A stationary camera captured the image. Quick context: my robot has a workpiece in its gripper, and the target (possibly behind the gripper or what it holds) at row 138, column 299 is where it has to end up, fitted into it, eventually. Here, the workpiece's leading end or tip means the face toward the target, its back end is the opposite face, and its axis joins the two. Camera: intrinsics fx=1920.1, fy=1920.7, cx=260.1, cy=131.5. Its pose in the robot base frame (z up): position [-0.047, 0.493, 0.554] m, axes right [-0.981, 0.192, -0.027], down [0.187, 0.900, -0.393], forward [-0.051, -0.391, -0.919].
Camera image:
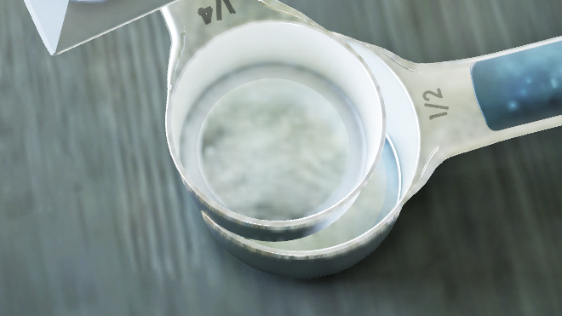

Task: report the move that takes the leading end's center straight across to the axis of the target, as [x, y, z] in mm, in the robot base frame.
[-9.9, -12.9, 0.0]
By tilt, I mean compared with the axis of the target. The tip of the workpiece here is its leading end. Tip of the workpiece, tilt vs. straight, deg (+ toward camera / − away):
-4.1°
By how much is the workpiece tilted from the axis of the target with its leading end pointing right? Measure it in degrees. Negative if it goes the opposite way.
-2.7
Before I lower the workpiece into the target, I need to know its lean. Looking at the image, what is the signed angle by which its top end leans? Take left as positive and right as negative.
-2.7°
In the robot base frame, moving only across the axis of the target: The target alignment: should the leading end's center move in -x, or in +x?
-x
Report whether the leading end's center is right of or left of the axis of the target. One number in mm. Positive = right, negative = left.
-7.6
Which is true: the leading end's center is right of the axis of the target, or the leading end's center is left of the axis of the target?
Left
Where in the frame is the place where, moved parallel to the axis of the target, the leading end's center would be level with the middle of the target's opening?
(275, 185)
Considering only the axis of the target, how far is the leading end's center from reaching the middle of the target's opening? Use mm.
25.9 mm
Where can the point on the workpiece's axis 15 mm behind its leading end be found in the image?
(274, 133)
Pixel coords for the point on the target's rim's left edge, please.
(180, 143)
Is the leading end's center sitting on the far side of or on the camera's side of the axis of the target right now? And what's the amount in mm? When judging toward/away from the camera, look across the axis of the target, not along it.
14.4 mm to the camera's side
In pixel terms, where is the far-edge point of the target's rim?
(295, 31)
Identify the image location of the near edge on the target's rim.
(304, 251)
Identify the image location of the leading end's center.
(273, 150)
